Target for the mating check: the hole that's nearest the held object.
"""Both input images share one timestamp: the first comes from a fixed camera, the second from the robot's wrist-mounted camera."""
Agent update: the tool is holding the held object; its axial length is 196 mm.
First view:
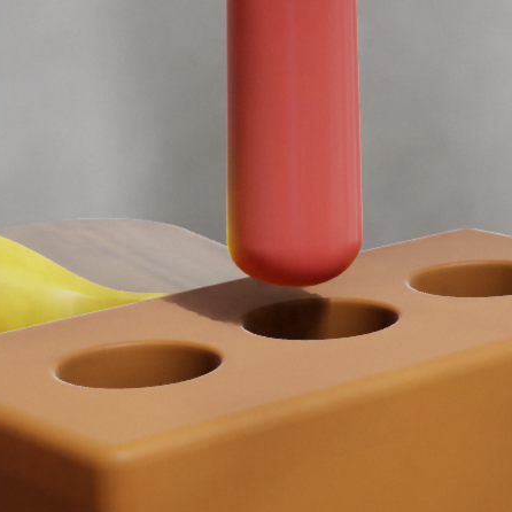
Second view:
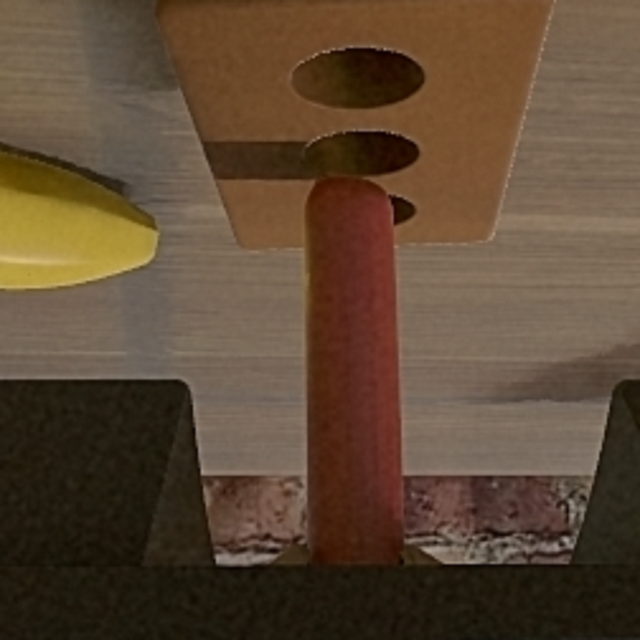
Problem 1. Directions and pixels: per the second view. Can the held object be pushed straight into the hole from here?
Not yet. Swing the held object's rear end 5° to the right and 4° further from the camera, pivoting on its leading end. Move the held object 2 mm to the right and 2 mm nearer to the camera. Then guide it straight in.
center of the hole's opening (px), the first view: (320,319)
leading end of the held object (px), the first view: (295,285)
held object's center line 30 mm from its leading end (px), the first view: (285,48)
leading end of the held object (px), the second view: (347,183)
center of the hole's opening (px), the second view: (360,155)
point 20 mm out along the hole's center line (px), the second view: (366,269)
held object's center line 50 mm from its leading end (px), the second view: (328,503)
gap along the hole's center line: 4 mm
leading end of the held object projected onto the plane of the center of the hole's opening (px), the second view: (346,159)
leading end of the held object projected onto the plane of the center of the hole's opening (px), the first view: (297,318)
